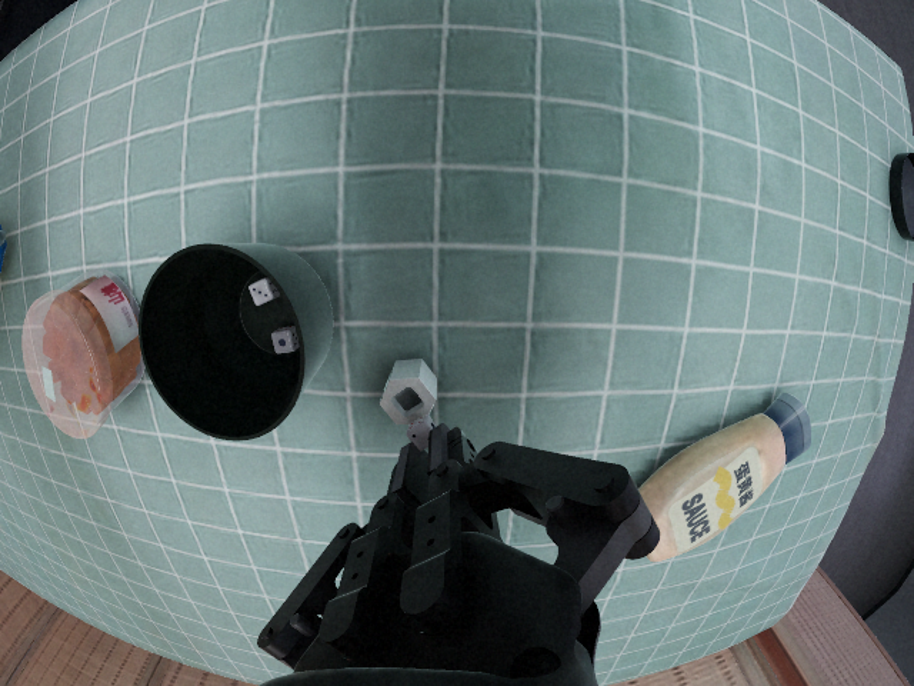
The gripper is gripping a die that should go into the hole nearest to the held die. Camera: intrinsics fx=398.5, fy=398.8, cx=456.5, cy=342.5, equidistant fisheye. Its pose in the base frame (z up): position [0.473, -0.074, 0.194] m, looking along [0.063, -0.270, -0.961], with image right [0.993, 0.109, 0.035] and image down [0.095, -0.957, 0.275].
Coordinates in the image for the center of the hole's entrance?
(407,402)

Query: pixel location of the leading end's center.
(424,427)

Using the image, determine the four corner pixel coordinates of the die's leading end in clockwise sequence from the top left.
(407,424), (427,412), (441,431), (421,442)

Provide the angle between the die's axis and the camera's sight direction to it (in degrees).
24

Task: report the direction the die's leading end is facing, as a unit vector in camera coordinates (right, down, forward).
[0.03, -0.19, 0.98]

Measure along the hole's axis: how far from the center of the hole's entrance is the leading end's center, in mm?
2 mm

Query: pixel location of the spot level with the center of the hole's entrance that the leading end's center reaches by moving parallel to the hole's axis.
(424,425)

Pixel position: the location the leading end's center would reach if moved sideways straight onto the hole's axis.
(406,404)

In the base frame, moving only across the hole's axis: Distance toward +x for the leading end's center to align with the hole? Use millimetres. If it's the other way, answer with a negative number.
-9

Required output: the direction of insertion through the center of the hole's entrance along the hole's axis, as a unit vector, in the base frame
[0.00, 0.00, -1.00]

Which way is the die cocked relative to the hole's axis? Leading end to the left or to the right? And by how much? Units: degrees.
4 degrees right

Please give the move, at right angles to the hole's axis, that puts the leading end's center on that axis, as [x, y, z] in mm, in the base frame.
[-8.9, 11.3, 0.0]

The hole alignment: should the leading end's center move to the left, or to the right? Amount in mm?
9 mm left

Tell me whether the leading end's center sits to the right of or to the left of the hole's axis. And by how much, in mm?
9 mm right

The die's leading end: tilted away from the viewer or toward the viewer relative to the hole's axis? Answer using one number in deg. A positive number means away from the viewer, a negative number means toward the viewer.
5

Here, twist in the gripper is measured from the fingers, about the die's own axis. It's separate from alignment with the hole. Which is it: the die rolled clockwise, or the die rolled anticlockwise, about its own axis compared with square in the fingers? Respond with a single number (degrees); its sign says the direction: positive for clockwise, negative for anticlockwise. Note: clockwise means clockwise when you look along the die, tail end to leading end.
1

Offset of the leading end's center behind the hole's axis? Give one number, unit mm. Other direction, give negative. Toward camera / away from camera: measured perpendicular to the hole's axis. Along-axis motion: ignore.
11
